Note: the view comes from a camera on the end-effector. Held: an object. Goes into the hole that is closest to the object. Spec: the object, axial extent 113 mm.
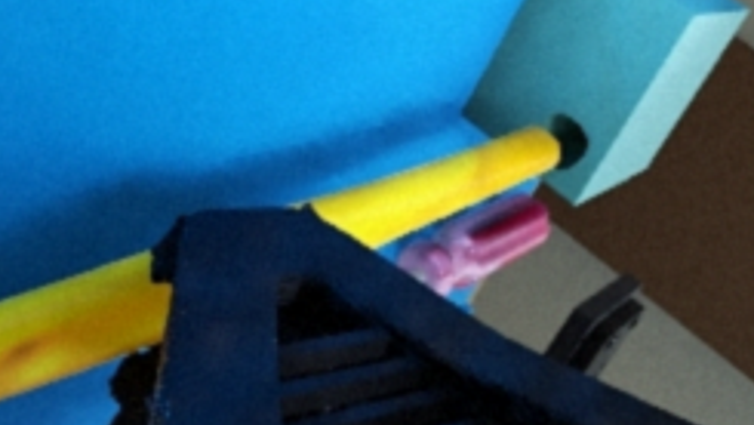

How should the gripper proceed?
Tilt the object's back end 10 degrees closer to the camera, pivoting on its leading end. Then push it straight in.
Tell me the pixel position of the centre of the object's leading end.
(546, 145)
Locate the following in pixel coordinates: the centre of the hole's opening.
(560, 141)
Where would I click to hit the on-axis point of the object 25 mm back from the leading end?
(457, 179)
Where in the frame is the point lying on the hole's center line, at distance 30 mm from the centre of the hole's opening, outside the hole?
(480, 170)
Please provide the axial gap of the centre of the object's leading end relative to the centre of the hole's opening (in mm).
6.4
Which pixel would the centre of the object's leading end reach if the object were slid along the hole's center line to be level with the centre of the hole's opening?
(561, 140)
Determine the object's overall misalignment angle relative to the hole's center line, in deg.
10
